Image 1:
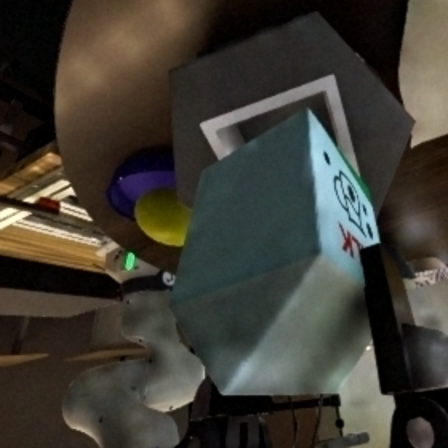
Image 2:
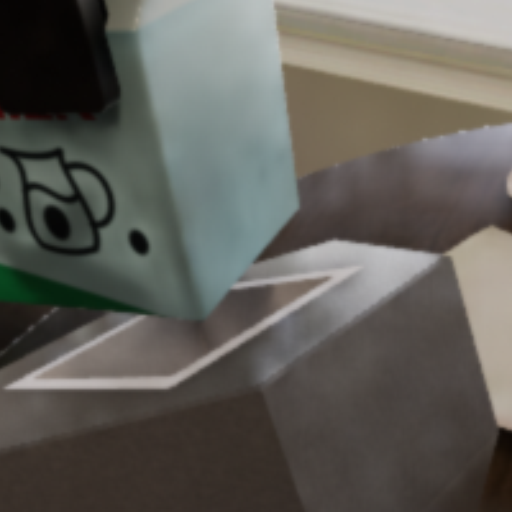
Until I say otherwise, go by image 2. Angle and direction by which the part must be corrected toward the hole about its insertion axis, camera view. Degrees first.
15° clockwise
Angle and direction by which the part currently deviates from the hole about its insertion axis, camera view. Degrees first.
15° counterclockwise
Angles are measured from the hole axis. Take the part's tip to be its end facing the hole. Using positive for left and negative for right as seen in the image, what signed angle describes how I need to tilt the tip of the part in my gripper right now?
-6°
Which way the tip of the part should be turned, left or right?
It should be turned to the right.
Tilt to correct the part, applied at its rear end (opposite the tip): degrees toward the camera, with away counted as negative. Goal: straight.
-19°
